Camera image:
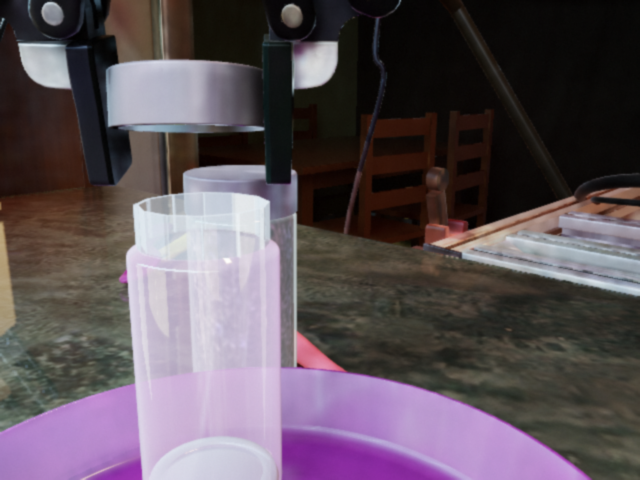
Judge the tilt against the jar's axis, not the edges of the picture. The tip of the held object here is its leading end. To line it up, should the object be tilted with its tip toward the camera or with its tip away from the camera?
Tilt it 7° with its tip away from the camera.
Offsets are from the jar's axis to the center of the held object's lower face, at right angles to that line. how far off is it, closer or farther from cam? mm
farther, 3.3 mm
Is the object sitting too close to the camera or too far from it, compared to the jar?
Too far
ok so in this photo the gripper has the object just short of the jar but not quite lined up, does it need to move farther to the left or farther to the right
farther to the right
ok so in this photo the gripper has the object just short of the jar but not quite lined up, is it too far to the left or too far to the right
too far to the left
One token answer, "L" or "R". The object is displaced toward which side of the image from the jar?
L
